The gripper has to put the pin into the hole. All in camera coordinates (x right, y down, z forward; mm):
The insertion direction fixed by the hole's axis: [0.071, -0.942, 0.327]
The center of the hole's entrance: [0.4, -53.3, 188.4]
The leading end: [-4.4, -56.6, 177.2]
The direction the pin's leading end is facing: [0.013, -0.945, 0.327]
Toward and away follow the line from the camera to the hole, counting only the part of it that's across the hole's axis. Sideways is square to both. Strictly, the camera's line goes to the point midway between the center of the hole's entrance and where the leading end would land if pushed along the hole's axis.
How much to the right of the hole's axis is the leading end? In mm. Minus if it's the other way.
-5.5
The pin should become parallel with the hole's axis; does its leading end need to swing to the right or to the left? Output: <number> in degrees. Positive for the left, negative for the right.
-3
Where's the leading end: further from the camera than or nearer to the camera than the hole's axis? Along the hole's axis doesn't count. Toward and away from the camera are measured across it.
Nearer
